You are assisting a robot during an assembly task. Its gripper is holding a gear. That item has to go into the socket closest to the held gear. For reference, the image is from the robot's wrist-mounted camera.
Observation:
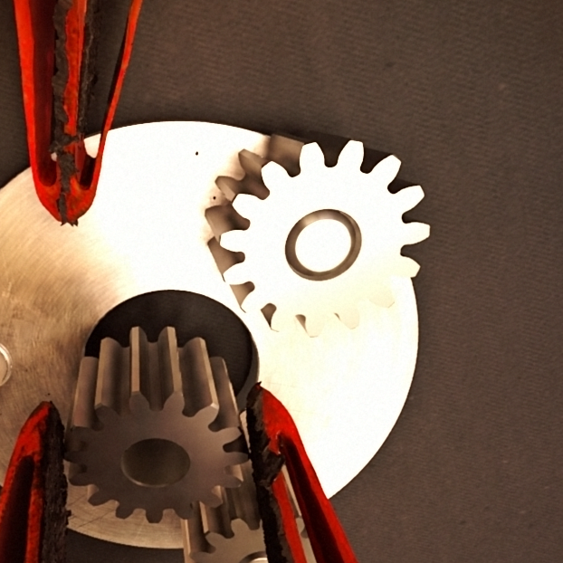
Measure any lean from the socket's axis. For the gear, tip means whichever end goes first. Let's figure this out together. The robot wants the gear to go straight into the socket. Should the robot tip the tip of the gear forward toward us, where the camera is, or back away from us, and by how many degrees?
Back away from us, 7.3 degrees.

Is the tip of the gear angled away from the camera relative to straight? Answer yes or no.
no

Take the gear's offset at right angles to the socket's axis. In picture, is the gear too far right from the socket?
No

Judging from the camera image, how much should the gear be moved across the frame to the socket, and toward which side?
5.2 mm toward the right
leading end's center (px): (151, 390)
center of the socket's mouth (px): (169, 372)
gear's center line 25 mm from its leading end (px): (155, 462)
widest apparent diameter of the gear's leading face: 157 px
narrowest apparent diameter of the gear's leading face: 121 px
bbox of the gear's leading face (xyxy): [74, 325, 230, 446]
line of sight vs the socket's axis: 31.1°
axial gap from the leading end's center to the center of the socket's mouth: 0.89 cm
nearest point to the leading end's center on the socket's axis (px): (171, 389)
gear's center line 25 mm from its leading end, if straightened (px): (154, 452)
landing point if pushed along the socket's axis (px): (151, 373)
